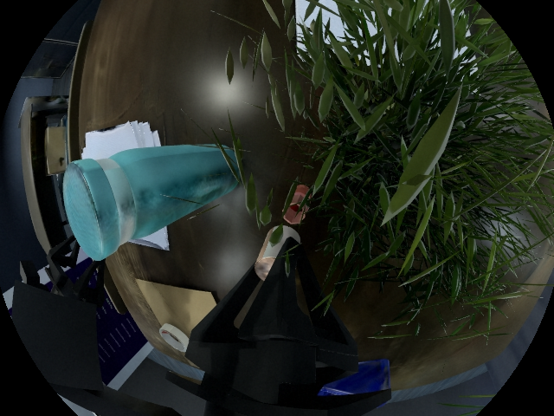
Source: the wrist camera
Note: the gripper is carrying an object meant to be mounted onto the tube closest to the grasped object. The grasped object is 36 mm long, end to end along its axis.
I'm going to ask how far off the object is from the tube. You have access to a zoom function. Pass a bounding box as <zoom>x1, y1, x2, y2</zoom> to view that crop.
<zoom>240, 170, 340, 270</zoom>
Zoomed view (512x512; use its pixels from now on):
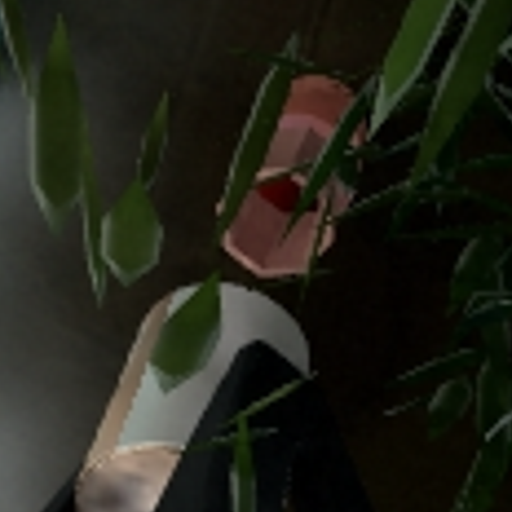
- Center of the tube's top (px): (274, 223)
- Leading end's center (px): (224, 352)
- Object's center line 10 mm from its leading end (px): (212, 394)
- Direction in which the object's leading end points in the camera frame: [0.20, -0.47, 0.86]
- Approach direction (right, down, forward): [0.21, -0.29, 0.93]
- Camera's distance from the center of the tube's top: 17.6 cm
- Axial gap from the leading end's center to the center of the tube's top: 29.9 mm
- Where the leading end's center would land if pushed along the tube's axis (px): (253, 280)
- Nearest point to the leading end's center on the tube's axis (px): (248, 287)
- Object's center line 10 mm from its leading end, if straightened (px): (211, 382)
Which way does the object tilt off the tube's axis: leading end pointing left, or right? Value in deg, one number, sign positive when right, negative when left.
-4
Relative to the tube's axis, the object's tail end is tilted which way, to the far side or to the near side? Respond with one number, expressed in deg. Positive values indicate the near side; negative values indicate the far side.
-10
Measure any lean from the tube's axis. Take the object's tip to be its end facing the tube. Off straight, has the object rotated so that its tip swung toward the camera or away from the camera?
Toward the camera
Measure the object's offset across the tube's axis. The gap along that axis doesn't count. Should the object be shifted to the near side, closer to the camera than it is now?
Yes
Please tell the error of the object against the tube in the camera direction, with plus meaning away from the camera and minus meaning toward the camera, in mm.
+11.6 mm
